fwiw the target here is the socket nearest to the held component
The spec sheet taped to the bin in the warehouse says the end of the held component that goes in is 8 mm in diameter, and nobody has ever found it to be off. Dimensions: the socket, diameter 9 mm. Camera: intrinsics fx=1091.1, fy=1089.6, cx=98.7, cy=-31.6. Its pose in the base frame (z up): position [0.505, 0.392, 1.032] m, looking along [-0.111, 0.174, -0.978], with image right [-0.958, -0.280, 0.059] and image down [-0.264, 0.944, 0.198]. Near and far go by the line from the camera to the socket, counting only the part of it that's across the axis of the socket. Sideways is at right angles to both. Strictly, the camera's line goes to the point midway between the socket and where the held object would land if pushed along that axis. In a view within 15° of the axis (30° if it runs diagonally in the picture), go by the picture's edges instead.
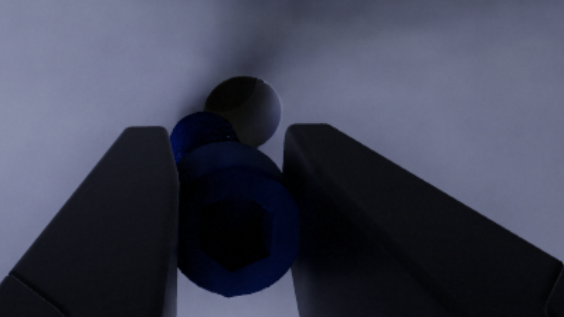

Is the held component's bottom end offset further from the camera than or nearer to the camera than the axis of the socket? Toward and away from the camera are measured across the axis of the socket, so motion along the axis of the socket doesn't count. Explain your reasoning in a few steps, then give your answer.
Leading end at (202, 143), socket at (242, 113)
Gap along the axis ≈ 0.6 mm
Pushed straight in, it lands at (201, 141)
Its miss has a component of 7.0 px further from the camera
Scale that way ≈ 8.02 px/mm
Offset = 7.0 / 8.02 = 0.9 mm
Answer: Further
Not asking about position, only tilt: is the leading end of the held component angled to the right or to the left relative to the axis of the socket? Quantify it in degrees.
0°
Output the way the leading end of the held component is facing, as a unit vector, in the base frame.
[-0.06, 0.06, -1.00]
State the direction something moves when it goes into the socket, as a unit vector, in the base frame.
[0.00, 0.00, -1.00]
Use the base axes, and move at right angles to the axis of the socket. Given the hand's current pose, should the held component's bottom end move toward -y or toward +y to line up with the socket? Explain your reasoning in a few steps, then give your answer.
Move to the right ≈ 5.8 mm, along [-0.74, -0.68, 0.00]
Move further from the camera ≈ -0.9 mm, along [-0.68, 0.74, 0.00]
y: 5.8 × -0.68 + -0.9 × 0.74 = -4.6 mm
Answer: -y
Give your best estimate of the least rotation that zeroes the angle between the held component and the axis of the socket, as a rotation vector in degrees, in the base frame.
[-3, -4, 0]
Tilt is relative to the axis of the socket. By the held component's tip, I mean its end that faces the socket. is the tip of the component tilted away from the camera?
yes
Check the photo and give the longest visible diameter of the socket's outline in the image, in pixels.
77 px
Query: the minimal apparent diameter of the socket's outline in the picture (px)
72 px
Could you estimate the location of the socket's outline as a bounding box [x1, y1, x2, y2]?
[204, 76, 280, 150]
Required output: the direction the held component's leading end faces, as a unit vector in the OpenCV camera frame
[-0.01, -0.12, 0.99]
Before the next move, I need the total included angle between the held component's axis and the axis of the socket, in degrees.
5°
